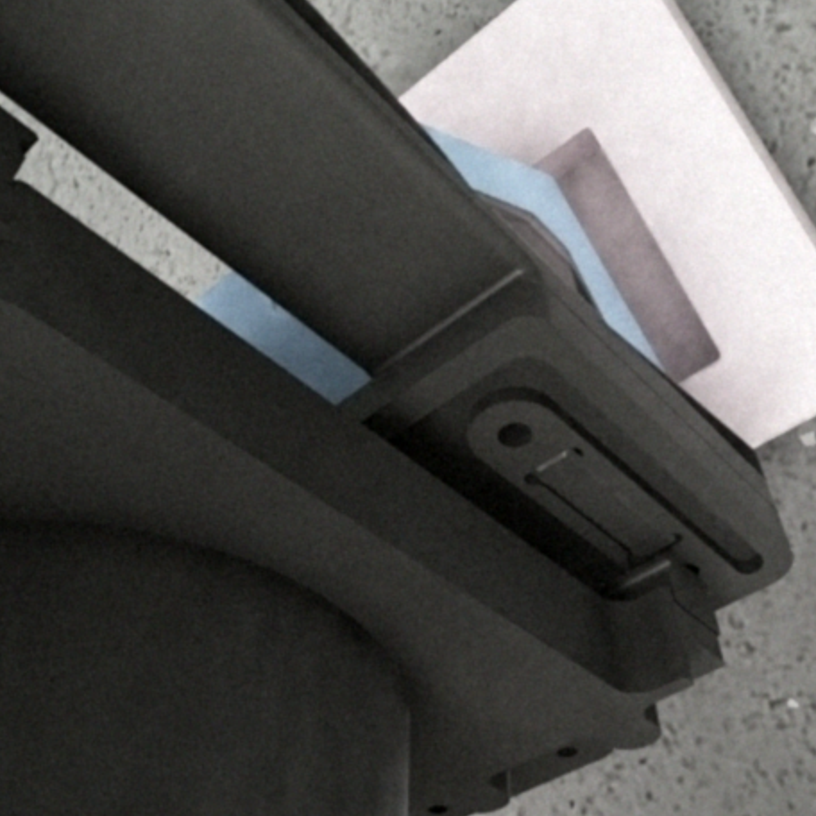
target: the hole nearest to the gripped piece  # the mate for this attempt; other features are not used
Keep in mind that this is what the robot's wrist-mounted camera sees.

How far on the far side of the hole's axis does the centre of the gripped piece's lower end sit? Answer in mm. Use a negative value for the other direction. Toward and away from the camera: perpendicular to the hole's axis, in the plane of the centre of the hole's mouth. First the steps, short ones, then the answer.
Leading end at (512, 353), hole at (546, 308)
Gap along the axis ≈ 3.1 mm
Pushed straight in, it lands at (519, 353)
Its miss has a component of 24.6 px to the far side
Scale that way ≈ 4.15 px/mm
Offset = 24.6 / 4.15 = 5.9 mm
Answer: 5.9
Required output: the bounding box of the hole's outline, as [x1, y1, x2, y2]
[395, 124, 723, 484]
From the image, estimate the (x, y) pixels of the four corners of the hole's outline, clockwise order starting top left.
(395, 266), (589, 124), (723, 357), (505, 484)
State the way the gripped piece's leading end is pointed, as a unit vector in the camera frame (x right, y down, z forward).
[0.44, -0.02, 0.90]
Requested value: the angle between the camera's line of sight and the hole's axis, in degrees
24 degrees
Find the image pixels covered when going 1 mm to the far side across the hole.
4.2
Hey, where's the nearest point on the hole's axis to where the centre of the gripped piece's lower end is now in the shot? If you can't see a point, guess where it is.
(540, 307)
